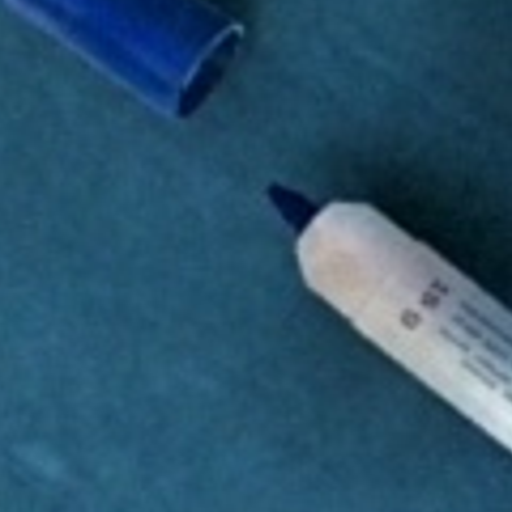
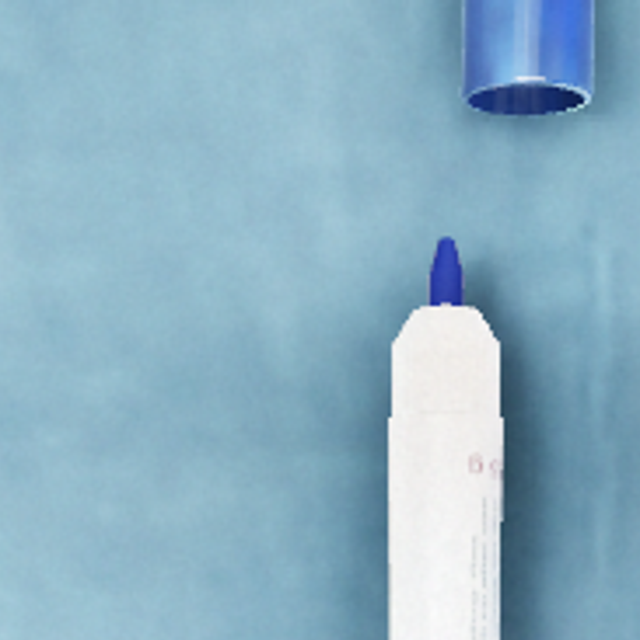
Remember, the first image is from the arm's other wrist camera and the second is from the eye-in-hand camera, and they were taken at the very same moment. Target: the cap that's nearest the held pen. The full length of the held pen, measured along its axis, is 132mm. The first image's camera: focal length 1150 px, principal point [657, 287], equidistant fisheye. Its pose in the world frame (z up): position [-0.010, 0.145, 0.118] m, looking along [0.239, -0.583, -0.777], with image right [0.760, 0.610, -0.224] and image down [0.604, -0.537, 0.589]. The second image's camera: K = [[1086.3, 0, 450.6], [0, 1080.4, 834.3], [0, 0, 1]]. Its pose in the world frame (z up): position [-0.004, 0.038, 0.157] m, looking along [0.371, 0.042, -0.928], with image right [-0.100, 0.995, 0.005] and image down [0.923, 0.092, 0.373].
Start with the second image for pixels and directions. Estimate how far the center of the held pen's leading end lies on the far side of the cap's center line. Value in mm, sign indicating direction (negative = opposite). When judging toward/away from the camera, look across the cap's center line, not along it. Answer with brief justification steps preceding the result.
The second image: leading end at [446, 239], cap at [526, 100]
The first image: leading end at [270, 188], cap at [209, 73]
Let g be the gap along the axis, d the offset away from the second image's camera, and s the offset to the right in the second image
s ≈ -9.2 mm
In the second image it looks 13.7 mm out along the axis: 0.98 g + 0.21 d + 0.01 s = 13.7
In the first image it looks 8.1 mm across the axis (down is positive): -0.68 d - 0.73 s = 8.1
Solving: g = 14.5 mm, d = -2.0 mm
Answer: -2.0

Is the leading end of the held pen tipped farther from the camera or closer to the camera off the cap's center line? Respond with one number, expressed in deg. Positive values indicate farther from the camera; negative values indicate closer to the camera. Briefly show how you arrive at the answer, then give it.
If it were straight, the held pen would be seen about 83° from end-on
It's seen about 76° from end-on
Its tail end leans 83 - 76 = 7° closer to the camera, so its leading end points farther from the camera
Answer: 7
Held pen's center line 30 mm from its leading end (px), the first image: [445, 330]
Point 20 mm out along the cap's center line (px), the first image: [334, 157]
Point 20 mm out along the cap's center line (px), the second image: [521, 291]
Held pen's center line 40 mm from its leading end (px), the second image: [445, 581]
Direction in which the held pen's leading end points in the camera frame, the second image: [0.01, -0.97, -0.25]
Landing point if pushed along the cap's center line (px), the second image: [446, 96]
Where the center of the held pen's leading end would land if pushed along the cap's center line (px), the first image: [182, 129]

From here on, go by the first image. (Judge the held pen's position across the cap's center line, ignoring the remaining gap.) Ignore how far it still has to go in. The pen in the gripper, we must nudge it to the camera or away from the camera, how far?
To the camera, 5.0 mm.
